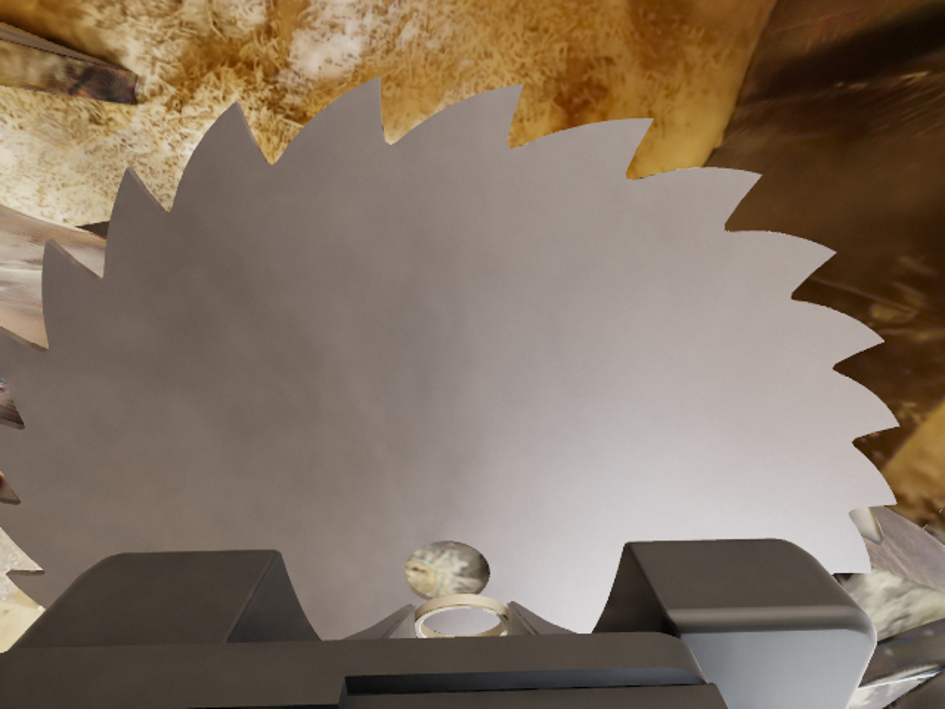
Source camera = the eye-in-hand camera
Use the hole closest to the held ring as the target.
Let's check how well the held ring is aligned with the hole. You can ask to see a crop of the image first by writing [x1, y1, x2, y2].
[370, 519, 560, 709]
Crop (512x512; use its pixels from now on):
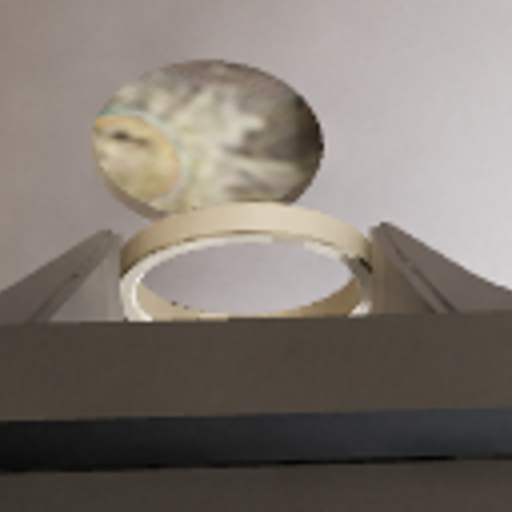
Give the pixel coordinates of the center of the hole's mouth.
[207, 148]
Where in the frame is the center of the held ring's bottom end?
[246, 265]
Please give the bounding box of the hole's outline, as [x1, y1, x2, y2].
[91, 60, 323, 231]
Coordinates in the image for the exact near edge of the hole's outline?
[208, 59]
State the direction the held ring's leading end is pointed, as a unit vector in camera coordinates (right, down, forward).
[-0.03, -0.60, 0.80]
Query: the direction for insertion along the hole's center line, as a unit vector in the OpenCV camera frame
[-0.02, -0.39, 0.92]
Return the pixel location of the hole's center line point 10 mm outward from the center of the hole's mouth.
[205, 214]
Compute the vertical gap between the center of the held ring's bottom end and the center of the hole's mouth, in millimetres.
19.1 mm
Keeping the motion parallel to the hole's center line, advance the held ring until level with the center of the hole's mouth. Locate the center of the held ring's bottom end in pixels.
[246, 134]
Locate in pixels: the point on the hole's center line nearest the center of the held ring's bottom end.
[202, 281]
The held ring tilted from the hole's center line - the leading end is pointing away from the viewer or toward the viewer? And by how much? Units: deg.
toward, 14°
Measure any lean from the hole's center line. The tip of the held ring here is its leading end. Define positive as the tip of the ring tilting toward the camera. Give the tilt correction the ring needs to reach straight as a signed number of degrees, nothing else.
-14
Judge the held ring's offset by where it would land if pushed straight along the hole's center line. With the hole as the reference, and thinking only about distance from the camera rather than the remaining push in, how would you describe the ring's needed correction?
Further from the camera
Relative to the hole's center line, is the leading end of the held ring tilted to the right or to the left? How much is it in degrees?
left, 1°
